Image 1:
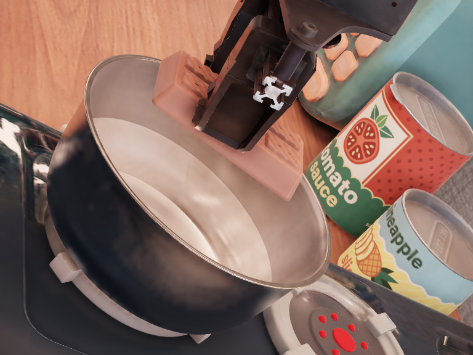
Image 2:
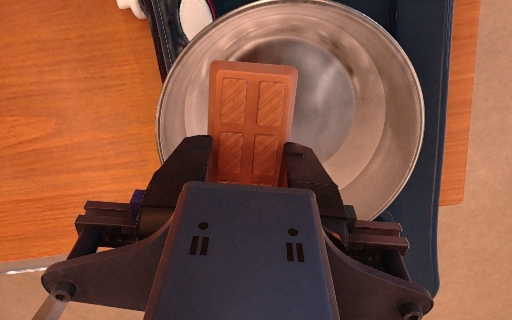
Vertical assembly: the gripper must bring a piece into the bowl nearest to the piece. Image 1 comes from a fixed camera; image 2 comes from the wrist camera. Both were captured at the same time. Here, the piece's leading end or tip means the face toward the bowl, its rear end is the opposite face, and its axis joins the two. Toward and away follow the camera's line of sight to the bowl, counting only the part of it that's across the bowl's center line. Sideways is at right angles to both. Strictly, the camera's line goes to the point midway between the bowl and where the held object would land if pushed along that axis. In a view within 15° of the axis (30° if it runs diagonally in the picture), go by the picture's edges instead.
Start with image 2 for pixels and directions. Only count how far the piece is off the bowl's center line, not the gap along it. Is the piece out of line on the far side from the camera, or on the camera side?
On the camera side, 2.3 mm.

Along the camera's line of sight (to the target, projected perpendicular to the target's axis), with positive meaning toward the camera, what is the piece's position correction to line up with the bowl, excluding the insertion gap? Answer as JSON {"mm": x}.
{"mm": -2.3}

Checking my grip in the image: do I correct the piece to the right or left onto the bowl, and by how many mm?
Right, 17.8 mm

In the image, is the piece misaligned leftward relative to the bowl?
Yes

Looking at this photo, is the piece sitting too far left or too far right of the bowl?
It's sitting too far left.

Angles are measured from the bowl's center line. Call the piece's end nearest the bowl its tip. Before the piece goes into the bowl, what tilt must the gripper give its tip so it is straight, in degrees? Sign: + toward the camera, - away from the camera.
+2°

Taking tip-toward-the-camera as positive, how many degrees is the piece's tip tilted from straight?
-2 degrees
